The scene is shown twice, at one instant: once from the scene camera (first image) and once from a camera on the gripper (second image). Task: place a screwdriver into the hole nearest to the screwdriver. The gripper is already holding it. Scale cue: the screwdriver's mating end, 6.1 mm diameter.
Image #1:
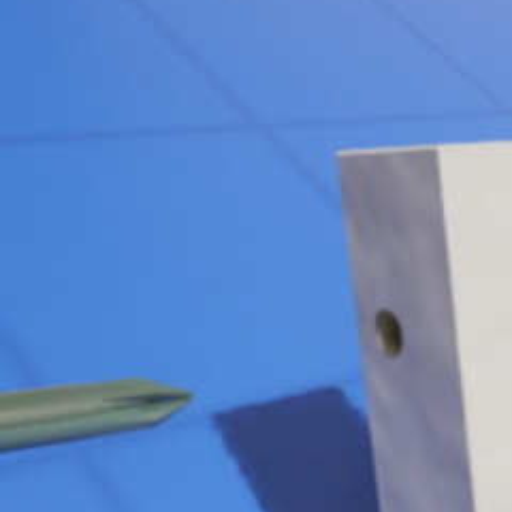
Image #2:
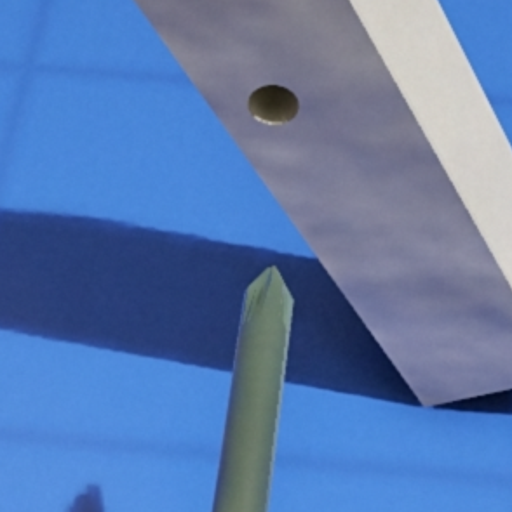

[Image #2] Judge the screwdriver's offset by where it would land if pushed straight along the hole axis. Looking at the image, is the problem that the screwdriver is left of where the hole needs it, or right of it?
It's right of it.

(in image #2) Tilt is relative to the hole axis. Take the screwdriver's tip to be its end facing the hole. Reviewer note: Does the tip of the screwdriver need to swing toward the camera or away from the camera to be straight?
The tip needs to swing 6° toward the camera.

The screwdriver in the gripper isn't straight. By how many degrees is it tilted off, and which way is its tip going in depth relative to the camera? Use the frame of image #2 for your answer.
6°, tip away from the camera

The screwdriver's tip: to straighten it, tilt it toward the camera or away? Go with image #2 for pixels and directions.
Toward, by 6°.

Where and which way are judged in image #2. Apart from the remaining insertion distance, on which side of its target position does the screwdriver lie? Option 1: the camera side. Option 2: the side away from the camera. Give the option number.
2

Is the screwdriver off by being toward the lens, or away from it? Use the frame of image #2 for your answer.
Away from the lens, 0.6 mm.

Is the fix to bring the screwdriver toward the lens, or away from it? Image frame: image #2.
Toward the lens, 0.6 mm.
